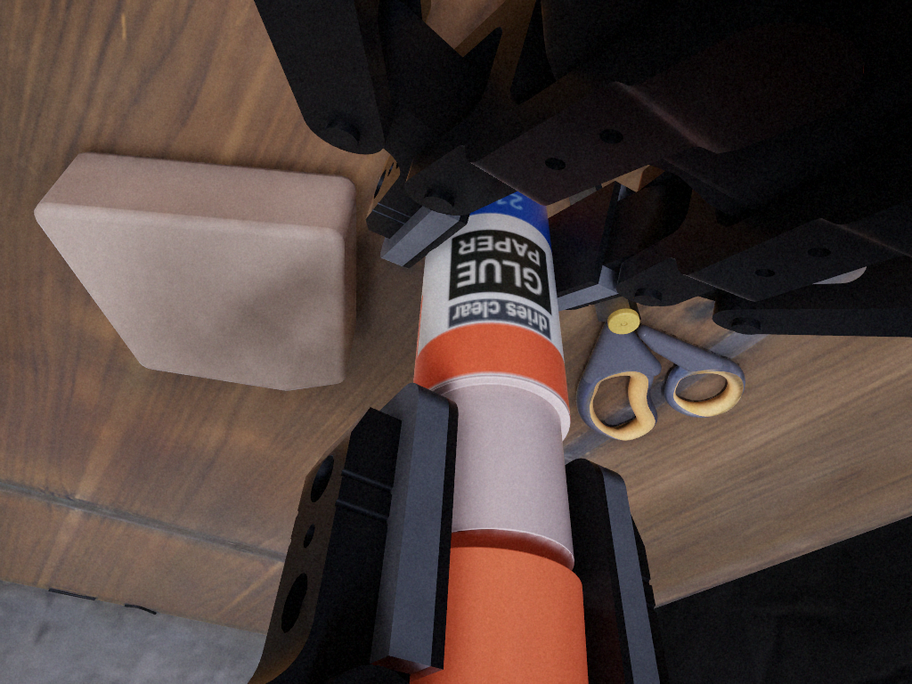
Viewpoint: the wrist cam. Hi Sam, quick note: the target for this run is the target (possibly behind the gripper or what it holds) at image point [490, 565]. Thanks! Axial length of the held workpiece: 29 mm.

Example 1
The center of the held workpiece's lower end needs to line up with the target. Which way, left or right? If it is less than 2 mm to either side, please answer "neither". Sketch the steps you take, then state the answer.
Leading end at (484, 585), target at (490, 565)
Gap along the axis ≈ 2.8 mm
Pushed straight on, it lands at (484, 566)
Its miss has a component of 5.8 px left
Scale that way ≈ 6.96 px/mm
Offset = 5.8 / 6.96 = 0.8 mm
So: neither

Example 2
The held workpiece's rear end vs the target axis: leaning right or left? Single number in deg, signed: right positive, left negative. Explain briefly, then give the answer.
Leading end at (484, 585)
10 mm back along its center line: (482, 663)
If it were straight, that would be at (485, 662)
The difference has a component of 2.7 px left
At about 7.68 px/mm, that's 2.7 / 7.68 = 0.4 mm
Its rear end leans asin(0.4 / 10) = 2° that way, so its leading end points right
So: -2
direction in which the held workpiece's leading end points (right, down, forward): [0.06, -0.75, 0.66]
